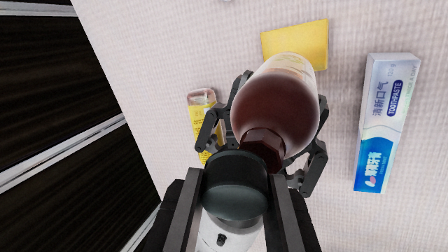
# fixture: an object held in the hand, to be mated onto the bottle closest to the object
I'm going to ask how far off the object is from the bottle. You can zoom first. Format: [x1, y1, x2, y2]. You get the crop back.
[180, 90, 340, 250]
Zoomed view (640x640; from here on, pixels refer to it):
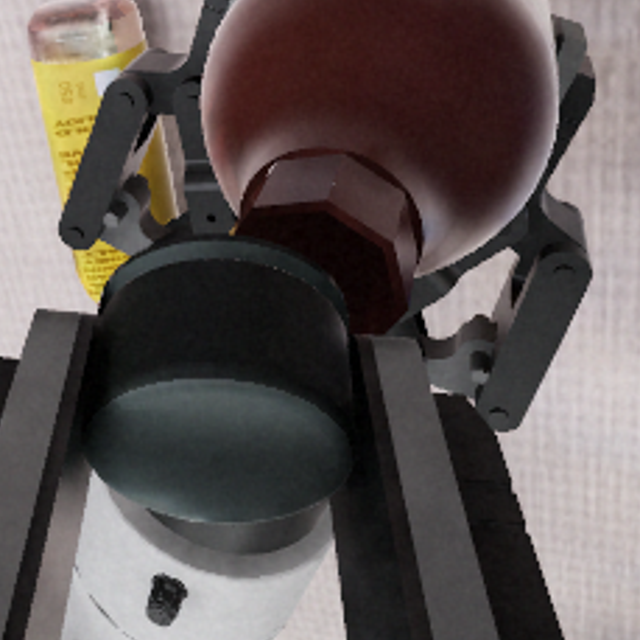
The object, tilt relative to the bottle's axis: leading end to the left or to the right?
left
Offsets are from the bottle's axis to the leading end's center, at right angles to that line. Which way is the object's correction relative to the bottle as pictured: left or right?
Right
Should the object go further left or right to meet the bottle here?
right
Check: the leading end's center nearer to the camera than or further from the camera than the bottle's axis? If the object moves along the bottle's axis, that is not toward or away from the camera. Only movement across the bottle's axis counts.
further
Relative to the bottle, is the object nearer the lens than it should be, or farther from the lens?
Farther
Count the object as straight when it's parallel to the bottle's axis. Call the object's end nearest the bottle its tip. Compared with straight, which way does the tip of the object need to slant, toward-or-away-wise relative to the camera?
Away from the camera
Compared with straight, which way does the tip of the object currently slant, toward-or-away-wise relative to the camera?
Toward the camera
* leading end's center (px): x=222, y=321
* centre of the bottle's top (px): x=310, y=282
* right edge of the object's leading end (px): x=343, y=342
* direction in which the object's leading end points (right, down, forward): [0.08, -0.63, 0.77]
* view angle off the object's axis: 52°
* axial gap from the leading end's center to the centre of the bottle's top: 8 mm
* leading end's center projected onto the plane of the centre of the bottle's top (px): x=239, y=282
